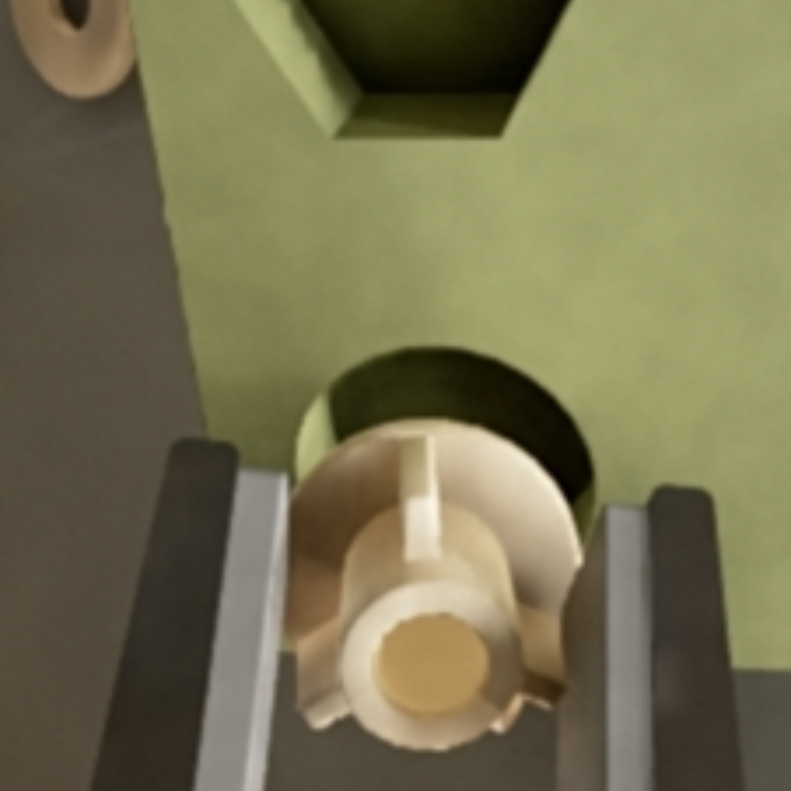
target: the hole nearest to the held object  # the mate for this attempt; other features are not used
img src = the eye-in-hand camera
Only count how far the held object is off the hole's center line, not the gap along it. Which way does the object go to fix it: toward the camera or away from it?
Toward the camera, 2 mm.

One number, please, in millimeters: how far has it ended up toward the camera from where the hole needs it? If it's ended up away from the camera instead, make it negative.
-2 mm

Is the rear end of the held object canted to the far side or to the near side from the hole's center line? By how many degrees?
Near side, 15 deg

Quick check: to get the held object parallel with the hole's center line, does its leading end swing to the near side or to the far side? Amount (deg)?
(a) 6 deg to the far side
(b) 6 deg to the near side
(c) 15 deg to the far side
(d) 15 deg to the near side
d

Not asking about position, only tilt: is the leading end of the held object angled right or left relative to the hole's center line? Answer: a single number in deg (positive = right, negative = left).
-7
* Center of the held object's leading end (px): (425, 565)
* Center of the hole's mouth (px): (445, 483)
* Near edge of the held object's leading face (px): (466, 423)
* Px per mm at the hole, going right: 12.2
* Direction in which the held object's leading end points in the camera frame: [-0.10, -0.35, 0.93]
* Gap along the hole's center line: 9 mm
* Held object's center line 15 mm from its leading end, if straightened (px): (386, 684)
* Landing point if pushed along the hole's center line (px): (444, 507)
